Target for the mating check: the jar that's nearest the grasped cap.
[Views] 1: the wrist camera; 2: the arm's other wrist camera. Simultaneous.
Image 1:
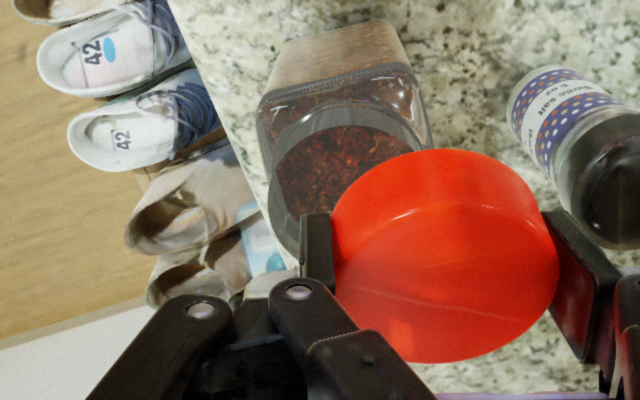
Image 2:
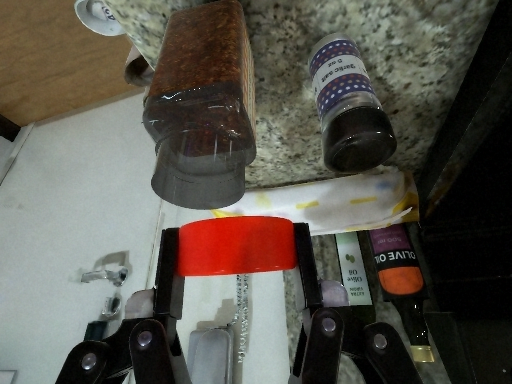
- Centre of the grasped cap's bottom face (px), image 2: (237, 226)
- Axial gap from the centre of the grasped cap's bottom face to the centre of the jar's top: 23 mm
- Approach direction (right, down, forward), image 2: [-0.02, -0.87, 0.50]
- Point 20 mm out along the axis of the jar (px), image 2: (196, 223)
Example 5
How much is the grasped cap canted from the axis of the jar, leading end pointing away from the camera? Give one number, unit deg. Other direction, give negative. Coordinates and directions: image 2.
-13
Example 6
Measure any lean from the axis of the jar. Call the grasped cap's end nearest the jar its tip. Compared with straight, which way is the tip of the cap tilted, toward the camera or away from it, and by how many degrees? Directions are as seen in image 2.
Toward the camera, 13°
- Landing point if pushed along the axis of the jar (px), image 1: (420, 199)
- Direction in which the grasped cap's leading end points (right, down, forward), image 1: [-0.01, -0.62, 0.79]
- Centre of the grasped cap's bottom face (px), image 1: (430, 234)
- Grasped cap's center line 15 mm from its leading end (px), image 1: (439, 274)
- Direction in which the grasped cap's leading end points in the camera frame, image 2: [-0.05, -0.96, 0.28]
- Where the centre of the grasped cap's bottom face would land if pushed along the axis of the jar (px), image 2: (237, 188)
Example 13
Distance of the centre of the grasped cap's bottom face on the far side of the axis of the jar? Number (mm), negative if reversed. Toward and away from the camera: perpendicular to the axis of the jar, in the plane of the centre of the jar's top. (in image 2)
-5
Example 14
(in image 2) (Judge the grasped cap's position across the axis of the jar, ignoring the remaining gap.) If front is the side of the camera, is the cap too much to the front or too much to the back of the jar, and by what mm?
Too much to the front, 5 mm.
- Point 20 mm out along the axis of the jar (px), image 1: (351, 236)
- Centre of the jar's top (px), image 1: (350, 205)
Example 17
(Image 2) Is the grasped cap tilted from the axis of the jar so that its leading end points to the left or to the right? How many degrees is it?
Left, 4 degrees
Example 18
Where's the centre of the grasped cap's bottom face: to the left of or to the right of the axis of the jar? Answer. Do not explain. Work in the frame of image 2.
Right
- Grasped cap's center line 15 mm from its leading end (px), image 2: (238, 257)
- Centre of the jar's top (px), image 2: (199, 190)
